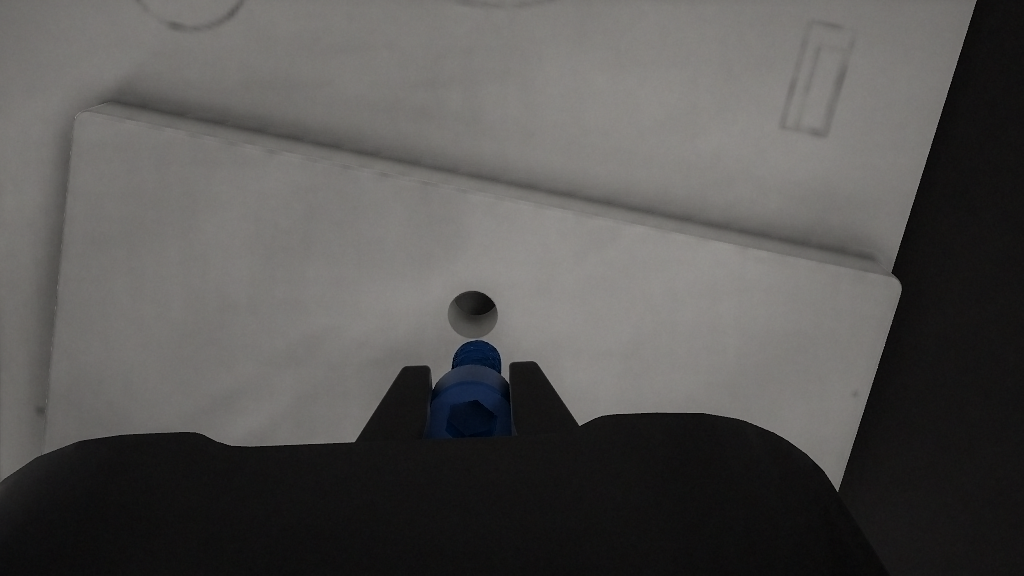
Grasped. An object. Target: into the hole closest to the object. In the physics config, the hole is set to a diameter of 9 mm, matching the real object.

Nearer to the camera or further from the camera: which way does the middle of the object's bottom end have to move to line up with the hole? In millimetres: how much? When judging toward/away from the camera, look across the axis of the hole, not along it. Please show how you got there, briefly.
Leading end at (477, 362), hole at (472, 315)
Gap along the axis ≈ 18.1 mm
Pushed straight in, it lands at (481, 328)
Its miss has a component of 12.0 px further from the camera
Scale that way ≈ 5.19 px/mm
Offset = 12.0 / 5.19 = 2.3 mm
Final answer: nearer, 2.3 mm
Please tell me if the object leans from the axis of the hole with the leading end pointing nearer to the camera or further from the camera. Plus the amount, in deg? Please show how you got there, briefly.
Leading end at (477, 362)
20 mm back along its center line: (472, 402)
If it were straight, that would be at (471, 407)
The difference has a component of 4.6 px nearer to the camera
At about 6.18 px/mm, that's 4.6 / 6.18 = 0.7 mm
Its back end leans asin(0.7 / 20) = 2° that way, so its leading end points further from the camera
Final answer: further, 2°
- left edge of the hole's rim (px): (448, 311)
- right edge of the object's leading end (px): (501, 365)
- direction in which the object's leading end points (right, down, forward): [0.00, -0.24, 0.97]
